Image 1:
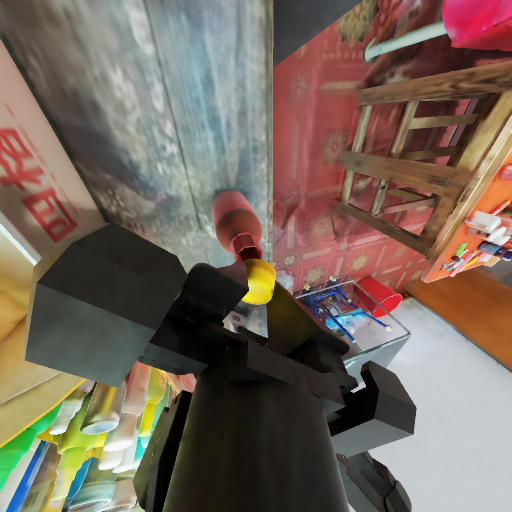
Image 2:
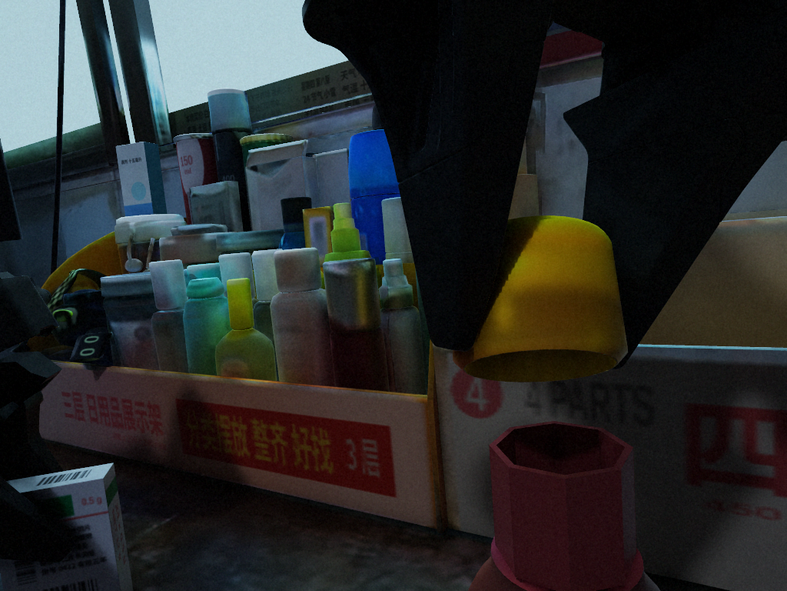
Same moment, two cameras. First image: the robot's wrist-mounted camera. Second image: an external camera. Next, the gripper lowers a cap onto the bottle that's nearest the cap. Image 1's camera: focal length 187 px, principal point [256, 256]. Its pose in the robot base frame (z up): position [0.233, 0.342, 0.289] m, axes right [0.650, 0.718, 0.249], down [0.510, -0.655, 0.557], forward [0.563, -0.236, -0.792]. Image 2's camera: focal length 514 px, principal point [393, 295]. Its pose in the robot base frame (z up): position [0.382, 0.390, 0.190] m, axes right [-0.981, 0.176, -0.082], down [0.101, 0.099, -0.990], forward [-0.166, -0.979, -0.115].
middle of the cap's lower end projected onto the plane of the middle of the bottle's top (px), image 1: [253, 259]
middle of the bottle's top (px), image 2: [558, 446]
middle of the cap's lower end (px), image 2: [537, 367]
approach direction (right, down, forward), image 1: [-0.25, -0.56, 0.79]
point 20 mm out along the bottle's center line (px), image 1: [254, 270]
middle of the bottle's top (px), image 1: [249, 257]
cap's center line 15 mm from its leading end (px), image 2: [531, 298]

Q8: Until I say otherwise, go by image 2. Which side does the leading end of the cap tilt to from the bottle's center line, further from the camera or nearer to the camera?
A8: nearer

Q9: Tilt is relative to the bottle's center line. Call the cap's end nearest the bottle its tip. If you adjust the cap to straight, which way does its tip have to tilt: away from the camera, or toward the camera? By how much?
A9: Away from the camera, 28 degrees
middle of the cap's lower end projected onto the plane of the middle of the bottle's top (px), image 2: [542, 451]
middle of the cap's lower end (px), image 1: [257, 270]

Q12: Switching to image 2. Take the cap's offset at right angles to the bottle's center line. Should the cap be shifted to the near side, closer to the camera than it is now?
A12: No

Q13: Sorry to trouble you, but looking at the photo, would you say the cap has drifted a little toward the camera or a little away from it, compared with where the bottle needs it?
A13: toward

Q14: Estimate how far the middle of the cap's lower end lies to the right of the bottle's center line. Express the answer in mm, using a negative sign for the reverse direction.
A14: -3

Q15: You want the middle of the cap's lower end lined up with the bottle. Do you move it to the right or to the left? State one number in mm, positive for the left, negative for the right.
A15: -3
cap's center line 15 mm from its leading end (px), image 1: [254, 283]

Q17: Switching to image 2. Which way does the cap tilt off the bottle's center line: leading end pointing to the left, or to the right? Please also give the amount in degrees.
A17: right, 2°

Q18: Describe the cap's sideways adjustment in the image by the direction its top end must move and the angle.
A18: Right, 2°

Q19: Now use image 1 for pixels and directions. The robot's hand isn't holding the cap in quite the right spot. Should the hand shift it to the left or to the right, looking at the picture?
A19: It should shift it to the left.

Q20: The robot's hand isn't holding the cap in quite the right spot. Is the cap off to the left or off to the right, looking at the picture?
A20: It's off to the right.
